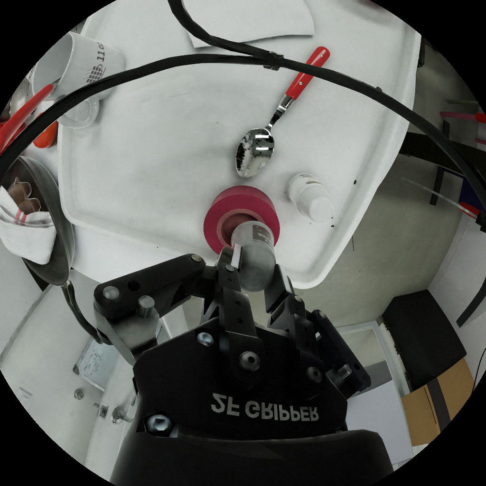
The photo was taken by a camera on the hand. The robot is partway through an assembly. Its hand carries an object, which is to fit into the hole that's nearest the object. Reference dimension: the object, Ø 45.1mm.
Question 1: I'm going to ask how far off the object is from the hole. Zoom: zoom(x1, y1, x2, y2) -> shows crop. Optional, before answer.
zoom(160, 140, 330, 310)
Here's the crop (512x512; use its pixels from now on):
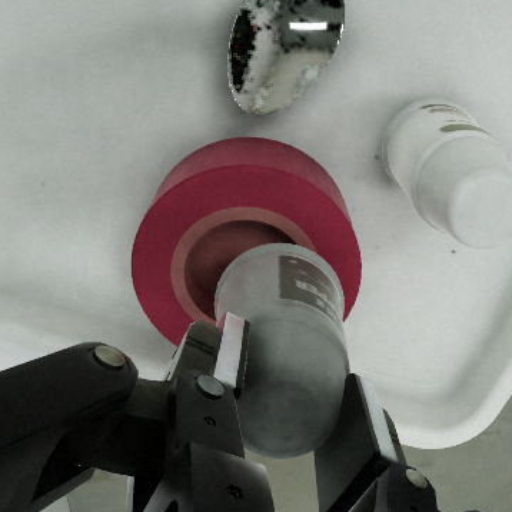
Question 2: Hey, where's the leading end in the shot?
[279, 304]
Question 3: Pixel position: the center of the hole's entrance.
[245, 277]
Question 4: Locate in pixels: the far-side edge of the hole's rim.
[245, 328]
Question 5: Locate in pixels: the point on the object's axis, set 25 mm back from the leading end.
[279, 334]
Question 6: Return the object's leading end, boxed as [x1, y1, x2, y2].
[214, 242, 343, 361]
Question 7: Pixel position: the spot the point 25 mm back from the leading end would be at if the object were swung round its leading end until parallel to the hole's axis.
[280, 346]
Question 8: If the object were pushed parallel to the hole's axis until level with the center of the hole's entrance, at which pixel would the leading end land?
[278, 281]
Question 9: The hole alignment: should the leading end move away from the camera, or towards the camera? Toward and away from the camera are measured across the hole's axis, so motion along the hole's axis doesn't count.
towards
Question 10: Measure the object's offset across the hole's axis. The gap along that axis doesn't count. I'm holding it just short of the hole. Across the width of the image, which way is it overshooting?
To the right.
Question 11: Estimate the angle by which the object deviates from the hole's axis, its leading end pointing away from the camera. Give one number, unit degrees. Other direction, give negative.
10
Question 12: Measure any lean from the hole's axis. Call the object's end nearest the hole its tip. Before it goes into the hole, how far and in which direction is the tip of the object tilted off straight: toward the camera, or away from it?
10° away from the camera
